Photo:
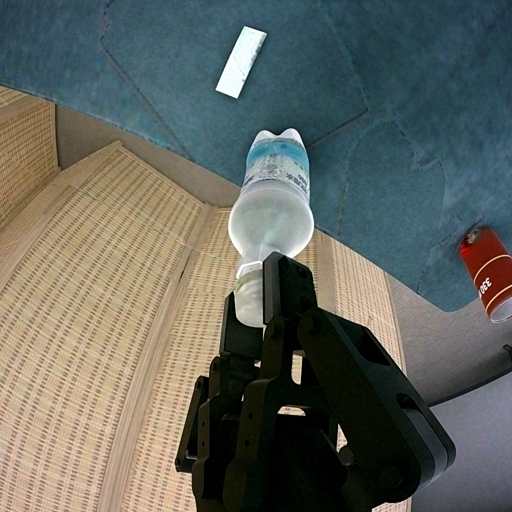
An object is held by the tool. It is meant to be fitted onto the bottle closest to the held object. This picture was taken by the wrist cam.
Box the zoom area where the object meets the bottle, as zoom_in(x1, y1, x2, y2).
zoom_in(210, 240, 310, 340)
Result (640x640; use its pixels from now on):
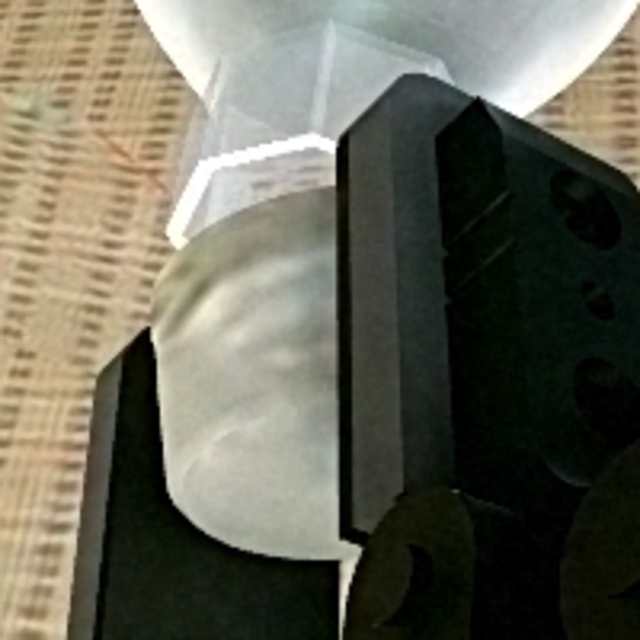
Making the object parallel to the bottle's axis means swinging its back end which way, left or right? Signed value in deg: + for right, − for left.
-13
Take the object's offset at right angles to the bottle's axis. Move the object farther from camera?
No
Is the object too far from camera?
Yes
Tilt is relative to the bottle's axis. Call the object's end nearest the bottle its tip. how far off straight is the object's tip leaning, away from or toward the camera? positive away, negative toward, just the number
-4°
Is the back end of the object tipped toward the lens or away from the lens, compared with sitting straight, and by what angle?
Away from the lens, 4°
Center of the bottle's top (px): [318, 242]
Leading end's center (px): [341, 299]
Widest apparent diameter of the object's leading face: 383 px
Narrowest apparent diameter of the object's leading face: 207 px
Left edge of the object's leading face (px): [149, 308]
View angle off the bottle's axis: 50°
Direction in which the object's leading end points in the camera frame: [-0.10, -0.76, 0.64]
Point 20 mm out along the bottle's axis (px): [290, 440]
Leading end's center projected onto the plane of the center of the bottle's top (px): [347, 252]
